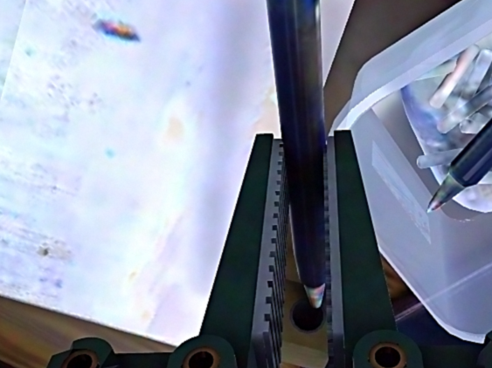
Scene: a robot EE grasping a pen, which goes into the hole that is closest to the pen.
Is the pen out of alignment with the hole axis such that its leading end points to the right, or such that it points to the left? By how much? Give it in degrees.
right, 11 degrees

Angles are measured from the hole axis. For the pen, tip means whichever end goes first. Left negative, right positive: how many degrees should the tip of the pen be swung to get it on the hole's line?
-11°

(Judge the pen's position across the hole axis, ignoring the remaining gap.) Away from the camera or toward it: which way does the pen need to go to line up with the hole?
toward

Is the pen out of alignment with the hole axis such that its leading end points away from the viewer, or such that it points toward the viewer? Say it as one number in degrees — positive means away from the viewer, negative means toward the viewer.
-14

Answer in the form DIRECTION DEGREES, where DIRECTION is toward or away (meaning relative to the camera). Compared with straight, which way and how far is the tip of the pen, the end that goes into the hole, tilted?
toward 14
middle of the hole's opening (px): [307, 315]
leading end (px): [316, 306]
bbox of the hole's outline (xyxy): [292, 300, 323, 330]
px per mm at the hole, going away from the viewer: 2.6
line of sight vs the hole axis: 18 degrees
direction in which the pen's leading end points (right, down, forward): [0.06, 0.72, 0.69]
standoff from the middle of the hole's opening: 1.4 mm
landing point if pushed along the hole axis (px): [315, 307]
